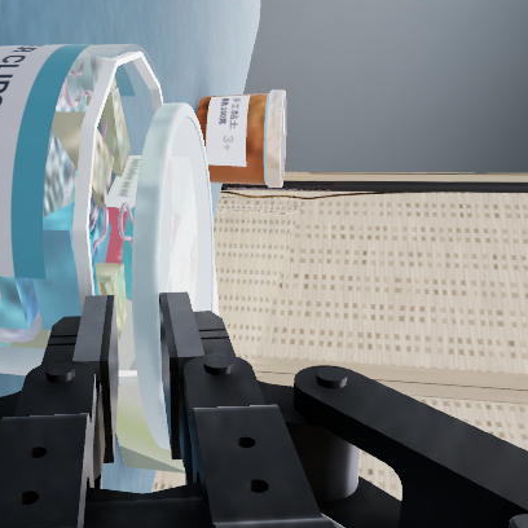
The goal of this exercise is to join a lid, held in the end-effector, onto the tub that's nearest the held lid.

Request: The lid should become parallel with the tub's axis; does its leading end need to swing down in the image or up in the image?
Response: up
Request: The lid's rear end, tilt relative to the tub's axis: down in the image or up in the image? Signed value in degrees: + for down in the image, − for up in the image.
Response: -2
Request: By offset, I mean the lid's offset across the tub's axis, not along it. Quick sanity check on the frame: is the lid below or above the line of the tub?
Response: Below
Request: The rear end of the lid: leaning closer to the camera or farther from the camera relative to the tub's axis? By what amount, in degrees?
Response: farther, 1°
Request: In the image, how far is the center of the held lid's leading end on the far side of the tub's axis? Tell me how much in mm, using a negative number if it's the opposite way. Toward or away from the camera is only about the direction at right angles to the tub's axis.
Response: 7.6
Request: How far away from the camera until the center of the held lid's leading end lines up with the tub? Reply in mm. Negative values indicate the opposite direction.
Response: -7.6
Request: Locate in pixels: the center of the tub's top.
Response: [140, 221]
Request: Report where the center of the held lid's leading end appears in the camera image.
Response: [173, 275]
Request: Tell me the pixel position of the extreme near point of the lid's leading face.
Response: [131, 282]
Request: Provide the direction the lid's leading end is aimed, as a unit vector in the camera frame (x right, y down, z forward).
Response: [-0.98, 0.00, 0.21]
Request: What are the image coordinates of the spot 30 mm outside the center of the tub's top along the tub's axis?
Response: [241, 223]
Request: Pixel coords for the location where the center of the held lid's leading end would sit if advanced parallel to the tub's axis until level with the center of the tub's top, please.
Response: [145, 274]
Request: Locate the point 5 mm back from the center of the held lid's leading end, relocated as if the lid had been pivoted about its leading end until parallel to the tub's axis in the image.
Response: [189, 276]
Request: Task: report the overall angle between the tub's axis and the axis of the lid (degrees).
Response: 2°
